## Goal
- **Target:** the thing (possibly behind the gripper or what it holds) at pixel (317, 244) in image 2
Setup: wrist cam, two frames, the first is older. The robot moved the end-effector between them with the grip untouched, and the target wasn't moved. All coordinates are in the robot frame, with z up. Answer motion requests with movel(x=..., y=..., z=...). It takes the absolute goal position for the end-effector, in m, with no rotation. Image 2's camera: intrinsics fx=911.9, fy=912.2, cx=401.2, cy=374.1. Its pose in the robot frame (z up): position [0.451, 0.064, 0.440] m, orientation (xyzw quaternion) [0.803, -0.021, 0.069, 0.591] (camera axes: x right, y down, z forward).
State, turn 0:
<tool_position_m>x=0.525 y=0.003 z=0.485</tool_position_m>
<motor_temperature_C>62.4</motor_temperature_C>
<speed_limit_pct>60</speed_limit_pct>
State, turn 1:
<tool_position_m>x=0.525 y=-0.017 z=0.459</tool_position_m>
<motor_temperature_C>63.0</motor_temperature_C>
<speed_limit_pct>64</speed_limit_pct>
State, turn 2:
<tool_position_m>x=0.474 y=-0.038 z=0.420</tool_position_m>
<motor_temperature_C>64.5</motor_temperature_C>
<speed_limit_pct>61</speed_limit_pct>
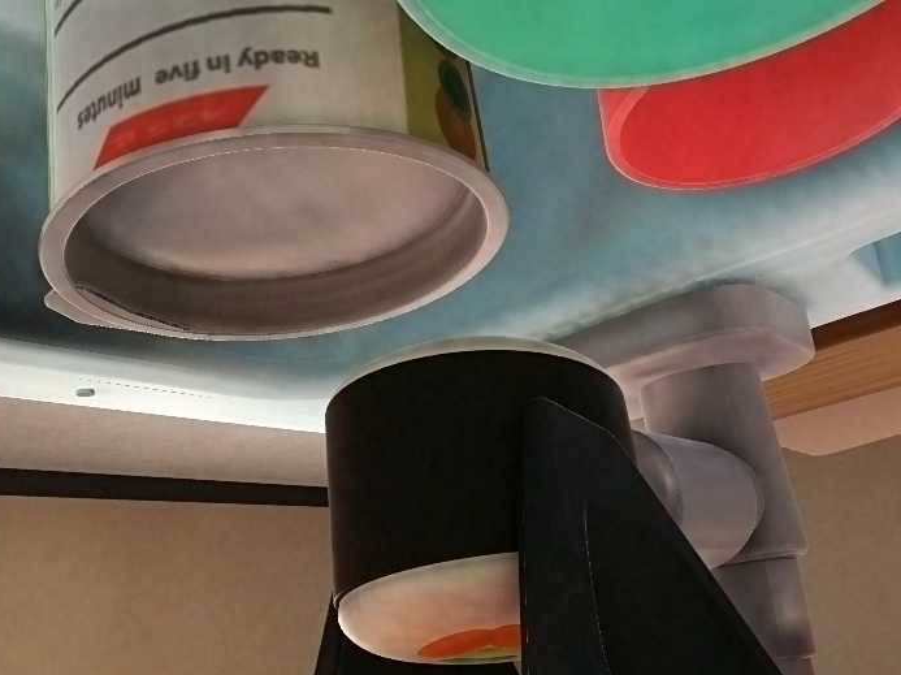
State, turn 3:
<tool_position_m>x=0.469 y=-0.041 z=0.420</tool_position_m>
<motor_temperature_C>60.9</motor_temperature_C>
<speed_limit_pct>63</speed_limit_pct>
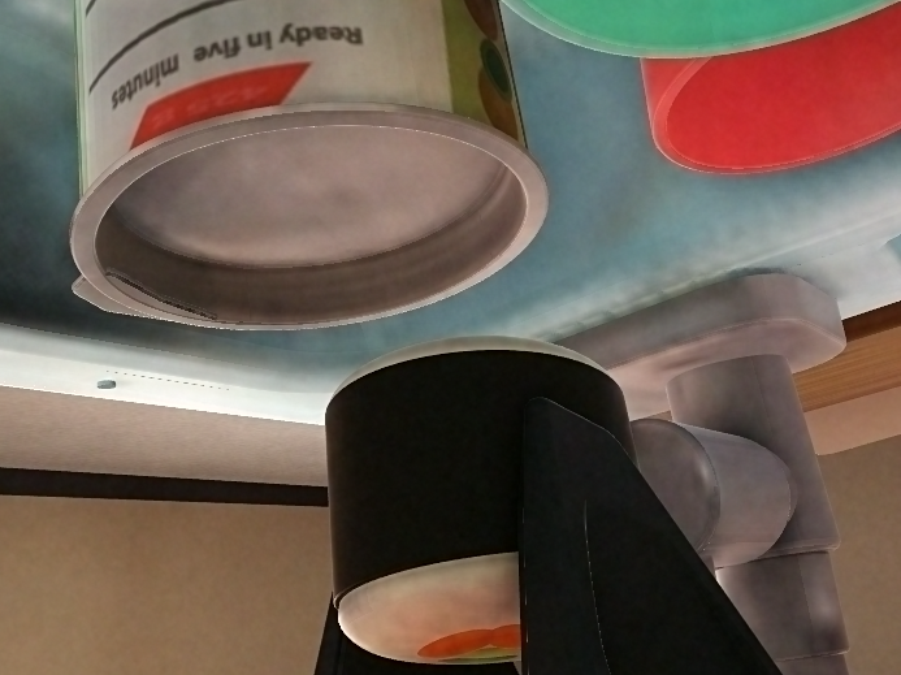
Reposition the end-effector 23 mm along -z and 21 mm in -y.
movel(x=0.469, y=-0.062, z=0.397)
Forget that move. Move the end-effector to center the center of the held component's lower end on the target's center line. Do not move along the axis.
movel(x=0.452, y=-0.050, z=0.420)
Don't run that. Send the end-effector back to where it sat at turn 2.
movel(x=0.474, y=-0.038, z=0.420)
